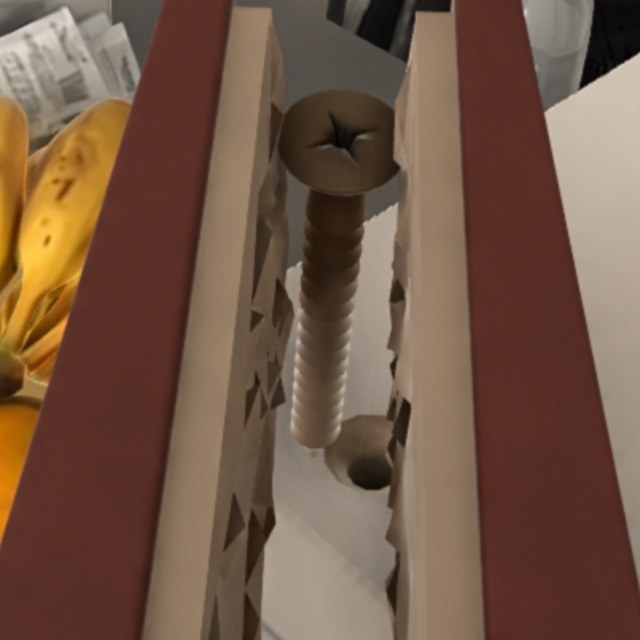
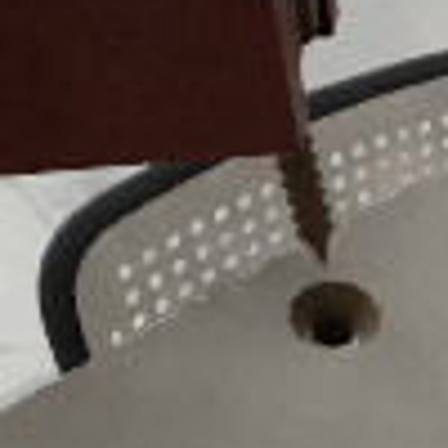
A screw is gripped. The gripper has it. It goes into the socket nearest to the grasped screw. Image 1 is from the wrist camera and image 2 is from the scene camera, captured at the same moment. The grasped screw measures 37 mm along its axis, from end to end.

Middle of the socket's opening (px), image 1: [373, 453]
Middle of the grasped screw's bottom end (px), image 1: [312, 458]
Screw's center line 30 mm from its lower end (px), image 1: [335, 211]
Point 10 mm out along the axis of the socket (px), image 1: [386, 359]
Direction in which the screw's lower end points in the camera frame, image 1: [-0.08, 0.69, 0.72]
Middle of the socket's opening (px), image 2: [334, 315]
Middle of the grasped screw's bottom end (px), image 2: [325, 267]
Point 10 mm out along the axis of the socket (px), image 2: [340, 230]
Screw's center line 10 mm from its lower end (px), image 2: [301, 179]
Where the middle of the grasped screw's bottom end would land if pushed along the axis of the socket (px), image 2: [324, 272]
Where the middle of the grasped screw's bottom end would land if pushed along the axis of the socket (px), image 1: [311, 464]
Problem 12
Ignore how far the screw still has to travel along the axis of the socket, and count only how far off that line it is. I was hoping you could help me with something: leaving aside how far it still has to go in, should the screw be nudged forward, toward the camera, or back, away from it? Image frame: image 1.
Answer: back
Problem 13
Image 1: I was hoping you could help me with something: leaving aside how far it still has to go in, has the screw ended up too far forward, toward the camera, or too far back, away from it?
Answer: forward
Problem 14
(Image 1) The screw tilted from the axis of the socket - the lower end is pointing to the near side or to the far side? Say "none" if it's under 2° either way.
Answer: Far side
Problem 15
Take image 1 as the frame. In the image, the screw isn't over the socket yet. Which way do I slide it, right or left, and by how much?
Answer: Right, 4.5 mm
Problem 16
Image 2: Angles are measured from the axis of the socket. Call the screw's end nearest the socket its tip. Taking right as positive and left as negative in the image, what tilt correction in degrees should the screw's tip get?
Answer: -13°
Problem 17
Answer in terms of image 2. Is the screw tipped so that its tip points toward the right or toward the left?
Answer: Its tip points toward the right.
